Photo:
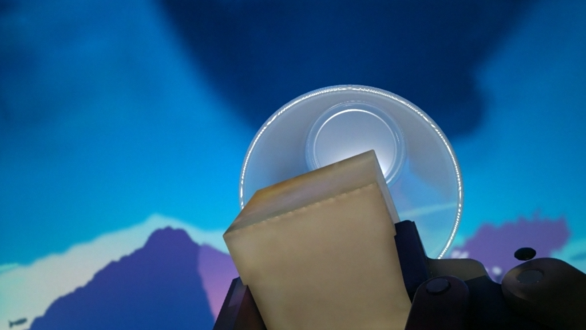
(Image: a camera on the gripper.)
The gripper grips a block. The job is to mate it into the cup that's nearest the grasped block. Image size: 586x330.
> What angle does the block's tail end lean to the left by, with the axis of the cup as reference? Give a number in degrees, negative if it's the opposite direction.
0
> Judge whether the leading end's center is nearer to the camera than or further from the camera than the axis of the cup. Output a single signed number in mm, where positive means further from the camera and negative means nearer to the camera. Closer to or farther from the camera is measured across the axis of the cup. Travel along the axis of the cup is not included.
11.8
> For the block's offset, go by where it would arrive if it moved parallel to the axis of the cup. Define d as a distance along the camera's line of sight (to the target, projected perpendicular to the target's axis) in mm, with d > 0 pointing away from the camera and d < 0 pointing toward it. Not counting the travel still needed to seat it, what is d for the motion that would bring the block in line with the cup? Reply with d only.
-11.8
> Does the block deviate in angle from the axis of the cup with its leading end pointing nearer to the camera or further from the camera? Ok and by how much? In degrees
Nearer, 2°
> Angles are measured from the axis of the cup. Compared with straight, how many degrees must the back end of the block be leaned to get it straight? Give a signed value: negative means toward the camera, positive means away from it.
-2°
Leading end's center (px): (335, 227)
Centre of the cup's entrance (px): (347, 199)
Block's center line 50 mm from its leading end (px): (326, 284)
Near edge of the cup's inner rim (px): (366, 92)
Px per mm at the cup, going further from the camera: 2.4
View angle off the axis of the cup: 15°
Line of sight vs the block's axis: 20°
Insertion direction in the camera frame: [0.15, -0.19, 0.97]
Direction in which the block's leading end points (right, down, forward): [0.14, -0.22, 0.96]
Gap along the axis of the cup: 2.6 mm
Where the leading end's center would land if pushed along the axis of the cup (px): (336, 225)
